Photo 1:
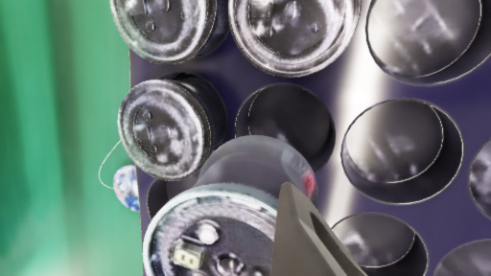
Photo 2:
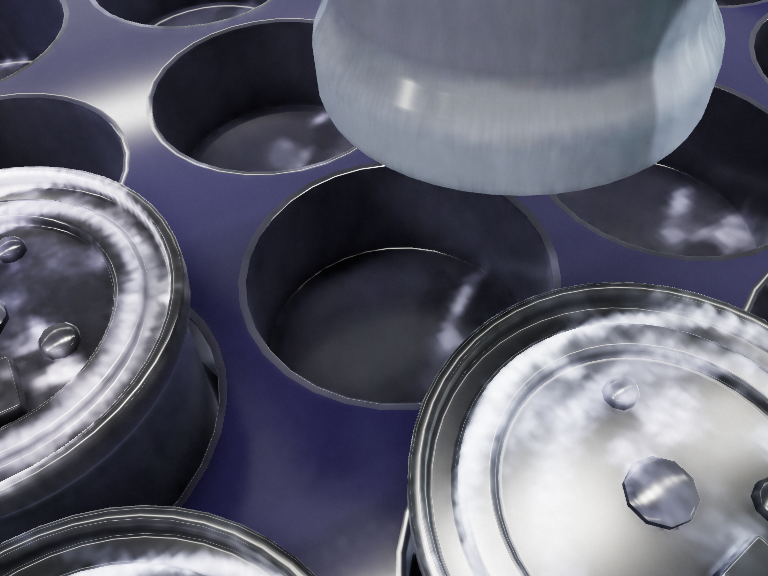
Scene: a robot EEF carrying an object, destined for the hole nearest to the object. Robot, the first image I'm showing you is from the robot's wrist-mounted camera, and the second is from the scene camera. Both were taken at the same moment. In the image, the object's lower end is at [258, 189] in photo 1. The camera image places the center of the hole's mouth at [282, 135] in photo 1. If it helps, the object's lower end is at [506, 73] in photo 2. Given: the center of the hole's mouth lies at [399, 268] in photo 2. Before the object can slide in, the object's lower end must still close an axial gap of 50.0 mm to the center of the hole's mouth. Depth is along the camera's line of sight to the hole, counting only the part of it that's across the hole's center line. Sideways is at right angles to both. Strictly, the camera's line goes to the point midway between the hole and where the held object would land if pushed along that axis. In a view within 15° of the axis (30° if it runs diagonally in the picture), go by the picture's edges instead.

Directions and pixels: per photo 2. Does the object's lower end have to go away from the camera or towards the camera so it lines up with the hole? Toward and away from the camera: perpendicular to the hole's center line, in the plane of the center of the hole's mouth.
towards
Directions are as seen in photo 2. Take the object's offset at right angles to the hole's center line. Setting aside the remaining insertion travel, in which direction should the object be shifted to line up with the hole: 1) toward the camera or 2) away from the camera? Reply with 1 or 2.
1
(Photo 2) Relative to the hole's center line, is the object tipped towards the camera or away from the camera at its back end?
away
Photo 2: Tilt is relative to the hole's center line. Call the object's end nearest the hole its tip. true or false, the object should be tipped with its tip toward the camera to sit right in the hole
false
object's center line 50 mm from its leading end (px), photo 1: [239, 239]
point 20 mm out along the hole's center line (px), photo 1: [277, 143]
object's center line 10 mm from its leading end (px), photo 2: [511, 23]
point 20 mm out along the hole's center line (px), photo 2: [398, 209]
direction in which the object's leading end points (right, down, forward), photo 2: [0.05, 0.66, 0.75]
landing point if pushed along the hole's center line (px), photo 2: [482, 248]
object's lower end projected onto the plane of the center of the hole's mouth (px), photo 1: [273, 160]
